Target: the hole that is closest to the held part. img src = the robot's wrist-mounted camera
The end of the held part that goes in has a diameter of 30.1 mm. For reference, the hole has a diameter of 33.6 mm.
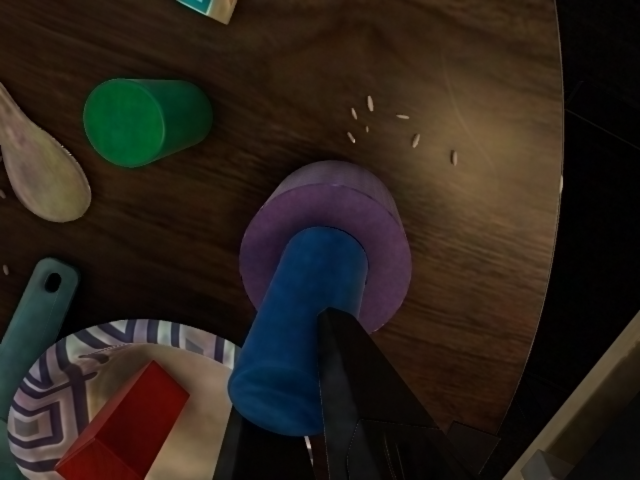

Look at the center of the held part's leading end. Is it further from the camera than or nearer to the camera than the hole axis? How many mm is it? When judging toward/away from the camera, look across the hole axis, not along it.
nearer, 6.1 mm
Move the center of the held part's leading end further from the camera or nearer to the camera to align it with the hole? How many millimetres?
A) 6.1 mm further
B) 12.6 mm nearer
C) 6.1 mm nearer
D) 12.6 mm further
A
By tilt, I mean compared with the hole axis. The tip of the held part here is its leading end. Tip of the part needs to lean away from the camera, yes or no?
Yes
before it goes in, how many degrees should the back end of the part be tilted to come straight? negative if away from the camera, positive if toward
+18°
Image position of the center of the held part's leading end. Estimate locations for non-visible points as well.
(326, 260)
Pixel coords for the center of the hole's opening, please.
(324, 269)
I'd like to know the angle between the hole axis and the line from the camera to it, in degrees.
22°
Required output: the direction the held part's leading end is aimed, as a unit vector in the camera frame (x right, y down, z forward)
[0.19, -0.57, 0.80]
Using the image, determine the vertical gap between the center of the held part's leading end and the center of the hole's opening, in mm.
6.7 mm
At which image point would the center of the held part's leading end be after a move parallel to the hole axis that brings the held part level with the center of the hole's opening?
(327, 254)
